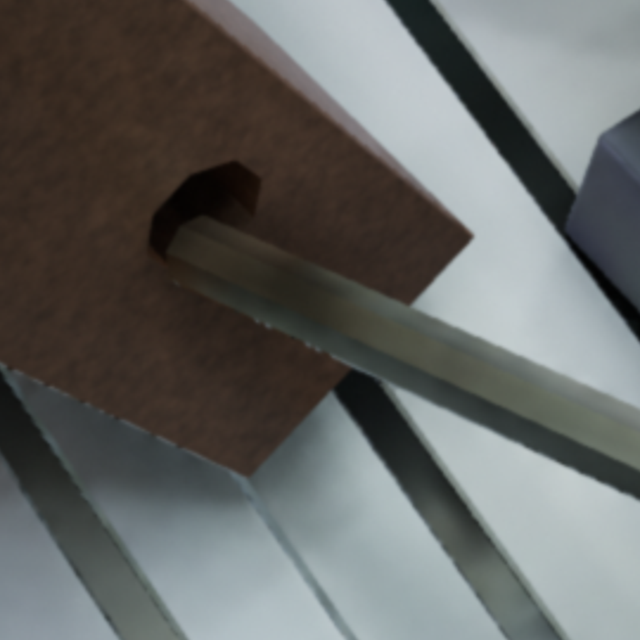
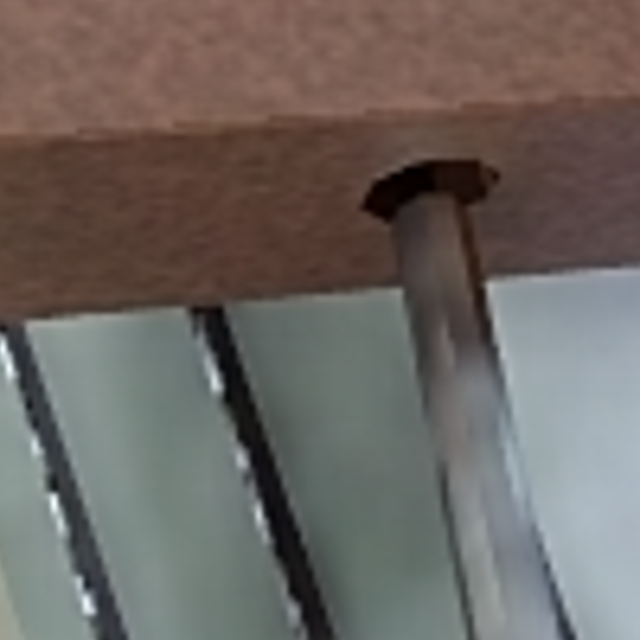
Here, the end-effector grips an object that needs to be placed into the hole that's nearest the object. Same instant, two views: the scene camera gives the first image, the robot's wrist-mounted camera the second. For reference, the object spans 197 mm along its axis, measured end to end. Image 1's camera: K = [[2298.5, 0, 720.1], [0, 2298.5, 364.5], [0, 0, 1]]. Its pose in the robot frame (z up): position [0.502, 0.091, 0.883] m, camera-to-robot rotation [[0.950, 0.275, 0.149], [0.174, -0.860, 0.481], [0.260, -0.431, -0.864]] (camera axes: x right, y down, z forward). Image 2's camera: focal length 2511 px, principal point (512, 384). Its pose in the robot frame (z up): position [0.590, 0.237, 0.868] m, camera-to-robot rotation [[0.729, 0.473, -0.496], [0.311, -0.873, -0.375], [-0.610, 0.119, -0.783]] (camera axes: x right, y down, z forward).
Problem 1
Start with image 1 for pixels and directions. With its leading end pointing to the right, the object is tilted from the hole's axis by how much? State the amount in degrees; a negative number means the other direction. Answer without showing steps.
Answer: -17
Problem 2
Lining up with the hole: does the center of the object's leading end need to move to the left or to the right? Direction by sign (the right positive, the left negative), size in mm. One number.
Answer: 2.4
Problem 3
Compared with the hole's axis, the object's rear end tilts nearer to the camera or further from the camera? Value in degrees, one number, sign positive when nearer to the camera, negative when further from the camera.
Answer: 9
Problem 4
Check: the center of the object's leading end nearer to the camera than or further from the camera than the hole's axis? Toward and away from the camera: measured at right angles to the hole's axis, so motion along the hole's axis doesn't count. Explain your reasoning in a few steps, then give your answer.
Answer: Image 1: leading end at (194, 251), hole at (204, 216)
Image 2: leading end at (430, 220), hole at (430, 190)
Let g be the gap along the axis, d the offset away from image 1's camera, and s the offset to the right in image 1
s ≈ -2.4 mm
In image 1 it looks 1.4 mm out along the axis: 0.82 g + 0.57 d = 1.4
In image 2 it looks -0.5 mm across the axis (right is positive): 0.9 d + 0.45 s = -0.5
Solving: g = 1.3 mm, d = 0.6 mm
Answer: further
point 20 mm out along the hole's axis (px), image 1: (363, 381)
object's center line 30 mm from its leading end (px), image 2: (495, 545)
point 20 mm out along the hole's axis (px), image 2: (485, 442)
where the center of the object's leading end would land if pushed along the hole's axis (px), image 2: (426, 205)
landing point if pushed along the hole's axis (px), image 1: (184, 241)
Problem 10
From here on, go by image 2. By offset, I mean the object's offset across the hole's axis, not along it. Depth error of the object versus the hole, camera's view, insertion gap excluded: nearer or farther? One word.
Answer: farther
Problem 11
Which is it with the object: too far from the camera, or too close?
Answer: Too far from the camera, 2.5 mm.
